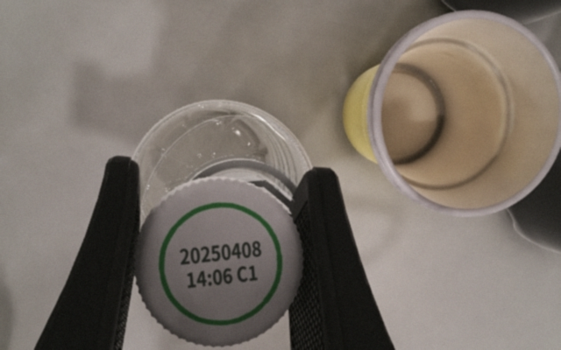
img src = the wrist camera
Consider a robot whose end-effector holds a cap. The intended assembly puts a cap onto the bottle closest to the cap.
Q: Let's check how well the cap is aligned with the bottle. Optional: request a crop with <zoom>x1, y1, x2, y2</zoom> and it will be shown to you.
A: <zoom>80, 60, 370, 350</zoom>
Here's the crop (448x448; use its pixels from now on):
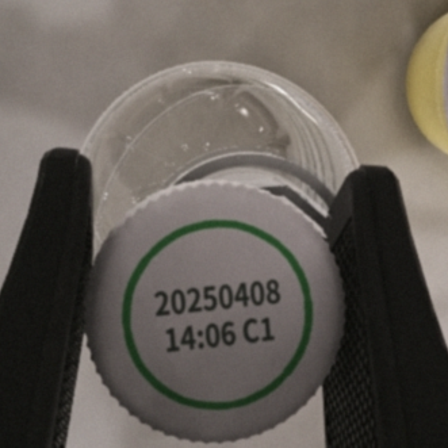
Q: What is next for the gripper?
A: Swing the cap's back end 5 degrees down in the image, pivoting on its leading end. Move the cap 6.7 mm right and 2.1 mm up in the image. Then push it straight on.
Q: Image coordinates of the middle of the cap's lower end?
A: (210, 299)
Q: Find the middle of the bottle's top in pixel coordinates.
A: (258, 277)
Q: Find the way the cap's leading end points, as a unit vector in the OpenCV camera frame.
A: [-0.17, -0.01, 0.99]
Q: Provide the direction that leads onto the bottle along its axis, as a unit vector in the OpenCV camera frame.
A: [-0.17, -0.09, 0.98]
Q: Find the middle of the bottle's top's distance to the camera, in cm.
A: 13.5 cm
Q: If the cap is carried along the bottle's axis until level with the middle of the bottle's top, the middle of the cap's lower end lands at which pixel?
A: (208, 294)
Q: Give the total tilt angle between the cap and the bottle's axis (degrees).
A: 5
